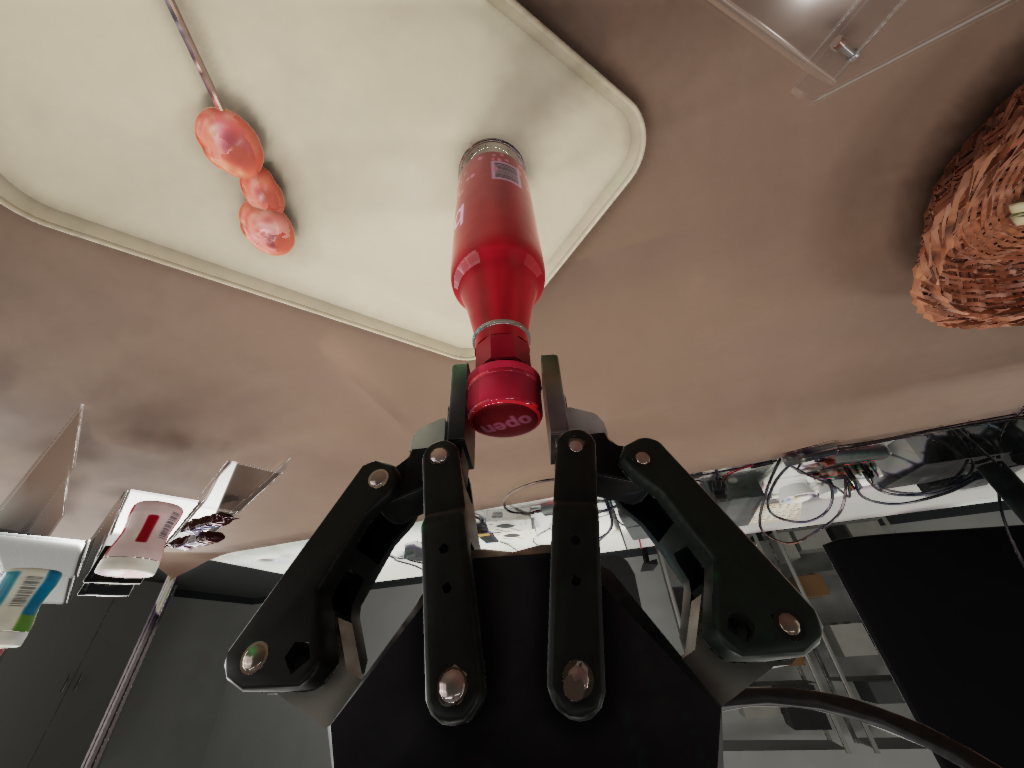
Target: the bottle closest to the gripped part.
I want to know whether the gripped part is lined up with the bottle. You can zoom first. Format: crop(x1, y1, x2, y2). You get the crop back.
crop(450, 310, 580, 440)
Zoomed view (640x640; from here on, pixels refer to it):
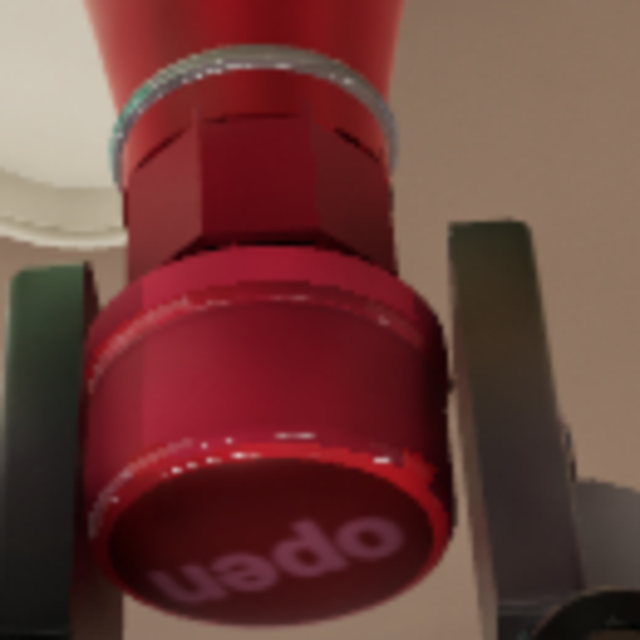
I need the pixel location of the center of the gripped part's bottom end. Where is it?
(265, 362)
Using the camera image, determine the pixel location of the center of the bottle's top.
(264, 318)
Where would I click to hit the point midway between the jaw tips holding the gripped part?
(264, 316)
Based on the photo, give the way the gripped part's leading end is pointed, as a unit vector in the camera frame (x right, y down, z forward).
[-0.04, -0.80, 0.59]
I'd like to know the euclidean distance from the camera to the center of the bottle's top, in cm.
15.2 cm
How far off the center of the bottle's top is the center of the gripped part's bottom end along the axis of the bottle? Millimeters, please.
7 mm
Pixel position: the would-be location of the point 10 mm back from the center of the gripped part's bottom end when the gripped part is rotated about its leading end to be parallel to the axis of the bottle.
(271, 466)
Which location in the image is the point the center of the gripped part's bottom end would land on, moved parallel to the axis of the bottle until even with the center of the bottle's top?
(261, 294)
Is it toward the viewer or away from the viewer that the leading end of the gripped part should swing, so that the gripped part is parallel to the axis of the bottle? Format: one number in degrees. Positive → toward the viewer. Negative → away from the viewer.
0
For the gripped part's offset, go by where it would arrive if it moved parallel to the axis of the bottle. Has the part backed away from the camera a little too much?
No
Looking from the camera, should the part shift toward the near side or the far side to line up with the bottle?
Far side
